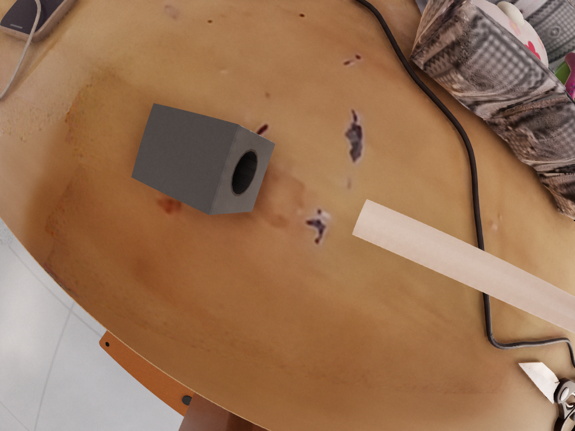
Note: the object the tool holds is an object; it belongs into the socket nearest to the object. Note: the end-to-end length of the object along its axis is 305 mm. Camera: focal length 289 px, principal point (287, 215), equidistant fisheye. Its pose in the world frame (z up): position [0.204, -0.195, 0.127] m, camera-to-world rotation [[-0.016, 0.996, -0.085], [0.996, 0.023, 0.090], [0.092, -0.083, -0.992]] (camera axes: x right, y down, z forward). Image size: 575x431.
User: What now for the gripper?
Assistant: It's lined up and straight, so push it straight in.
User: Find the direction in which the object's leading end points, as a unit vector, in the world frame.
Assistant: [-0.37, -0.87, -0.33]
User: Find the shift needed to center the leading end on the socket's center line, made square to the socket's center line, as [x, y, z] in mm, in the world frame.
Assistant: [0.0, -0.1, 0.2]
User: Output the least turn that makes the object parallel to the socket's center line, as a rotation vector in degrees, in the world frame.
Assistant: [0, 0, 0]
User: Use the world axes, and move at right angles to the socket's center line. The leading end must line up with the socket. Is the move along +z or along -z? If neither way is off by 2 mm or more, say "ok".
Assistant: ok
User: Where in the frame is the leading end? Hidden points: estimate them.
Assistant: (359, 216)
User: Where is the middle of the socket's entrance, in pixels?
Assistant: (245, 172)
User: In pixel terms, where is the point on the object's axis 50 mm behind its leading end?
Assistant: (509, 278)
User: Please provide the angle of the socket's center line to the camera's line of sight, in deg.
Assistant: 63°
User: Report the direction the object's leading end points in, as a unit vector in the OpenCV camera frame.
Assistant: [-0.89, -0.36, 0.28]
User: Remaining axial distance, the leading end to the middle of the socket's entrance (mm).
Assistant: 37.5 mm
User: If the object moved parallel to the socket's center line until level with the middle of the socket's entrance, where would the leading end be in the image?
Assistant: (245, 172)
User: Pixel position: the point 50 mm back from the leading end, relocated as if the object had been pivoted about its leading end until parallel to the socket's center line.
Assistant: (509, 279)
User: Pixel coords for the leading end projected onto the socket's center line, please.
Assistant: (359, 216)
